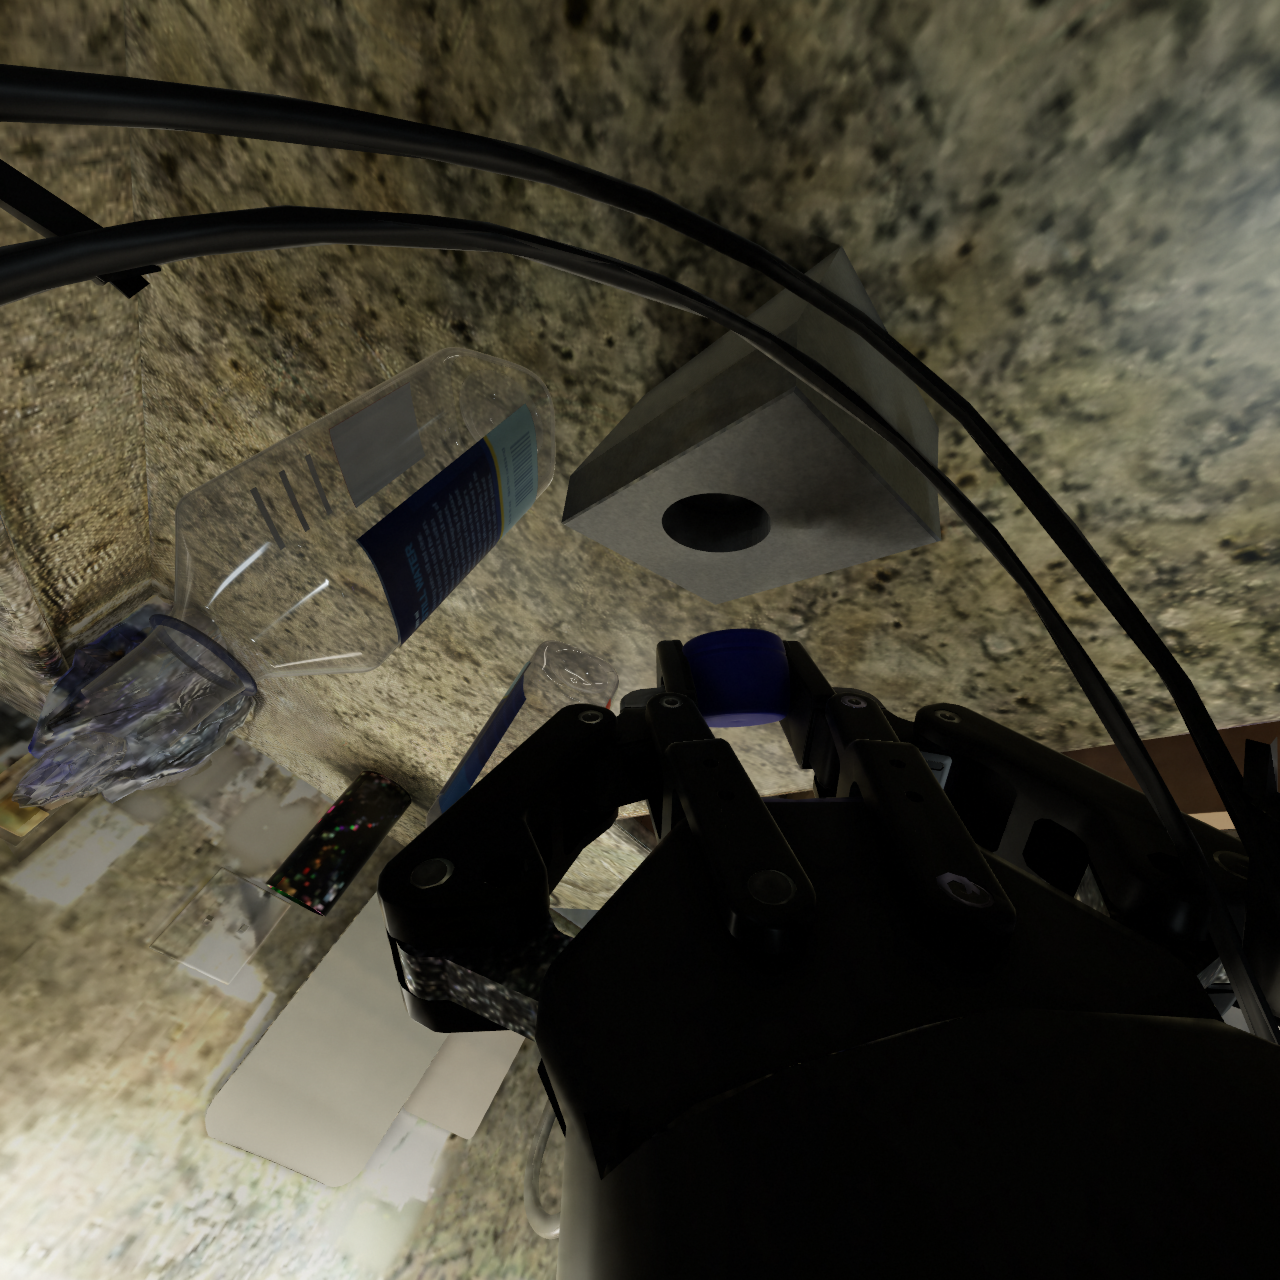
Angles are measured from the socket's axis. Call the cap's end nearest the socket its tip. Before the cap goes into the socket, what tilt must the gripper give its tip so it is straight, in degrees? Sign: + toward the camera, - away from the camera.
-3°
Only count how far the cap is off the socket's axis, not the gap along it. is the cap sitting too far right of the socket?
yes
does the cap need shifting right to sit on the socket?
no
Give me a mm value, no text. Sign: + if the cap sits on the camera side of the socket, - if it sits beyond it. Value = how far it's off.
-13.9
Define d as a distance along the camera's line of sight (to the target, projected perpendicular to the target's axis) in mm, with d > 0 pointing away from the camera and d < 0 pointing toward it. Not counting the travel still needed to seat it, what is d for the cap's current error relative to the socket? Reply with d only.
13.9
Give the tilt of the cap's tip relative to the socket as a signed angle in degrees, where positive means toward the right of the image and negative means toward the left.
-9°
